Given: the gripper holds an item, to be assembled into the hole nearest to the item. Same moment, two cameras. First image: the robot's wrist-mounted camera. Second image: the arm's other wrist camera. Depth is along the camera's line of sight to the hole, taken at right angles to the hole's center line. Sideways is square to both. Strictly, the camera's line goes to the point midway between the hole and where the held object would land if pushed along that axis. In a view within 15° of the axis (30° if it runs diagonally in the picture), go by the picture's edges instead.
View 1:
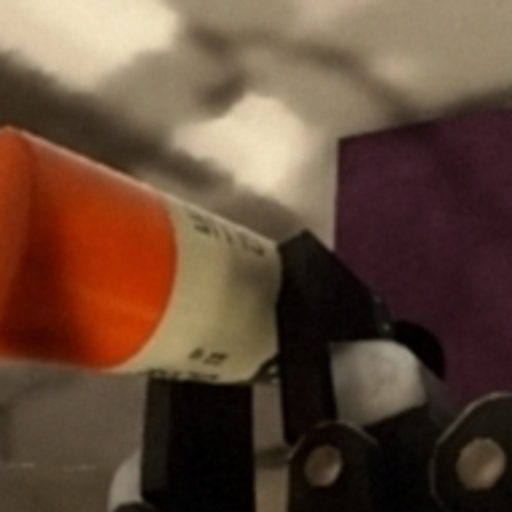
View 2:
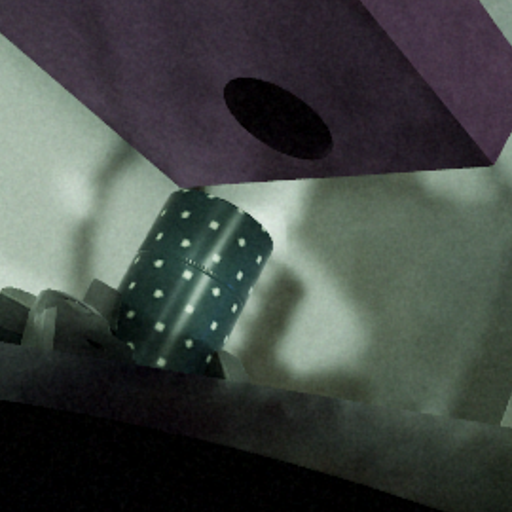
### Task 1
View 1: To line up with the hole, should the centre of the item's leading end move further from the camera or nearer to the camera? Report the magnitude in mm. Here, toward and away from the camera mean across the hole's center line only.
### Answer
nearer, 5.0 mm
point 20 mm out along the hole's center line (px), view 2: (231, 194)
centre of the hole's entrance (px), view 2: (277, 120)
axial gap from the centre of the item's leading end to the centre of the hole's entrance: 24.9 mm
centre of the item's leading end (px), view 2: (221, 222)
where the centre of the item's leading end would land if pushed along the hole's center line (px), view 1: (383, 354)
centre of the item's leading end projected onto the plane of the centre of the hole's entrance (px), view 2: (276, 133)
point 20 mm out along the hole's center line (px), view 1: (366, 357)
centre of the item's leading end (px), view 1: (344, 336)
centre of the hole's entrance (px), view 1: (395, 369)
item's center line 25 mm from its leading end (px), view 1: (288, 321)
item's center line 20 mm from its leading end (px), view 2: (180, 300)
